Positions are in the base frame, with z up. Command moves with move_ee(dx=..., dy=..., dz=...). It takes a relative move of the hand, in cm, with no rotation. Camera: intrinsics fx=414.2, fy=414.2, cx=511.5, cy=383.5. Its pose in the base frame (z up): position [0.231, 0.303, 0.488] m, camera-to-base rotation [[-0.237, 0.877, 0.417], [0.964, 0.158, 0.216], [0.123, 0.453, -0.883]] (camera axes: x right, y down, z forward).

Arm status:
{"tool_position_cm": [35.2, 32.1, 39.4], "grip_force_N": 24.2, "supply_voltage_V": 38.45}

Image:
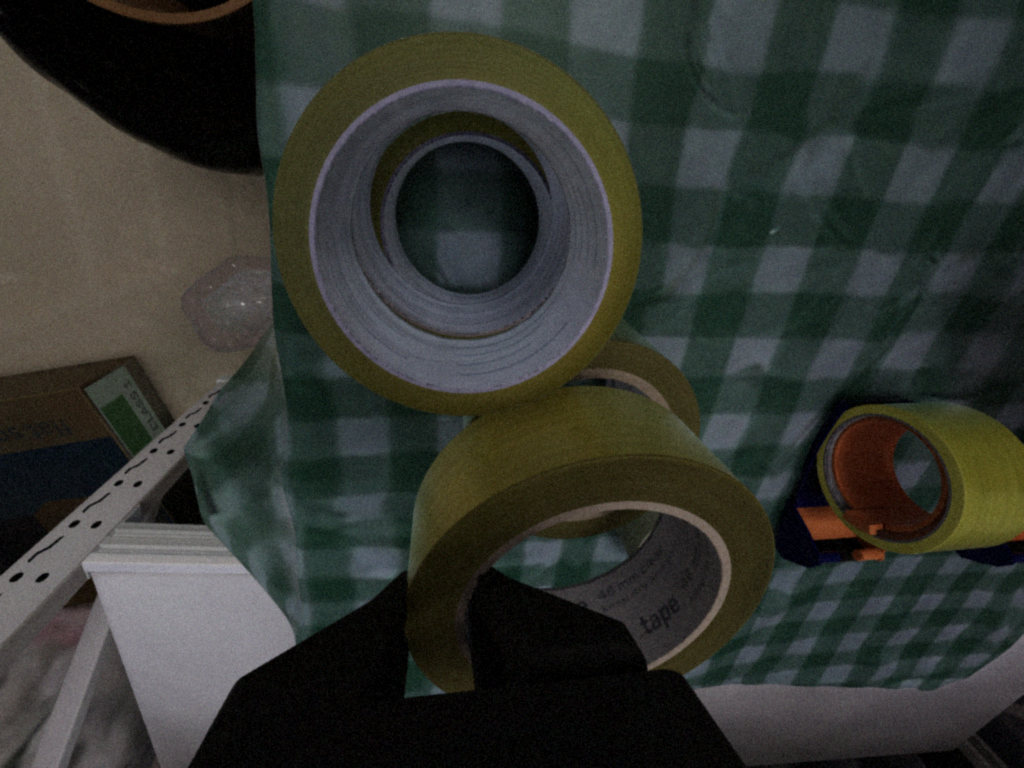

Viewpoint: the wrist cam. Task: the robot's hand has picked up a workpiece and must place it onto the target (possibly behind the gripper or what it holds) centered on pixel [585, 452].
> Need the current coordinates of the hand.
[35.2, 32.1, 39.4]
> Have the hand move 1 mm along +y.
move_ee(dx=0.0, dy=0.1, dz=0.0)
